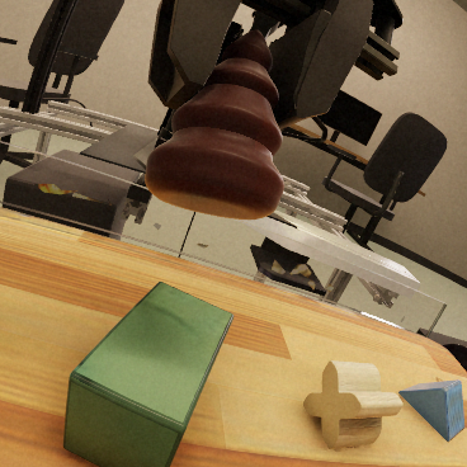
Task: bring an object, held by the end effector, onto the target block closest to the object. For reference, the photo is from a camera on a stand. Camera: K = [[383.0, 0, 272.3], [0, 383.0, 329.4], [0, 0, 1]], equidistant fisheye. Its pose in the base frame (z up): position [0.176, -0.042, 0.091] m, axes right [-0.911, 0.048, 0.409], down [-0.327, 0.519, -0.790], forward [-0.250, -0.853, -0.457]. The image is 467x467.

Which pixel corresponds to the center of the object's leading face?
(207, 206)

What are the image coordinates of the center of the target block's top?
(168, 336)

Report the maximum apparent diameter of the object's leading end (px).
126 px

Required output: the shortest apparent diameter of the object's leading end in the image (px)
21 px

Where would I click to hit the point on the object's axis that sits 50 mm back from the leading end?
(254, 37)

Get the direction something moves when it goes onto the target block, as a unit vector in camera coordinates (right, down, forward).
[-0.41, 0.79, 0.46]

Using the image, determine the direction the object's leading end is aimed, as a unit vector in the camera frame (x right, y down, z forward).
[-0.21, 0.97, 0.11]

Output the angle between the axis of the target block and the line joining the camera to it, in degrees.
56°

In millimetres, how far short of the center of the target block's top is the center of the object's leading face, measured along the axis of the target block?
39 mm

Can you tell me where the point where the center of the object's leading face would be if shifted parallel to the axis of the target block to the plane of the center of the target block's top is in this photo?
(161, 335)

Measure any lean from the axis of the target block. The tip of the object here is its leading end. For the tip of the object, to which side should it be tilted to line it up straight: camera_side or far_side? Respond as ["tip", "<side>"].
["tip", "far_side"]

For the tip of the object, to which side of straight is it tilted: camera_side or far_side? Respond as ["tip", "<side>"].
["tip", "camera_side"]

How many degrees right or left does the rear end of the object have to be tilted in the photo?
9° right.

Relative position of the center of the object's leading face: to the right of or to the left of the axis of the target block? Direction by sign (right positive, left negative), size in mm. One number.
-2

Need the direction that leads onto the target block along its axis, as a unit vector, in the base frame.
[0.00, 0.00, -1.00]

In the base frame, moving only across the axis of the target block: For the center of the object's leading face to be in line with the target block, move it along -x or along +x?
-x

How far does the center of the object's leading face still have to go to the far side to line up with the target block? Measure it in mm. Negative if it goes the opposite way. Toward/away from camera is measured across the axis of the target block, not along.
0

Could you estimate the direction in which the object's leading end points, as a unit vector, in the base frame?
[-0.15, 0.40, -0.91]

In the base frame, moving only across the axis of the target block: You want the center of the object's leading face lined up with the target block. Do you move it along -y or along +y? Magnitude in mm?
0 mm

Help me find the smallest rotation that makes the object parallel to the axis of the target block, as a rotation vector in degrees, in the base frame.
[-23, -9, 0]
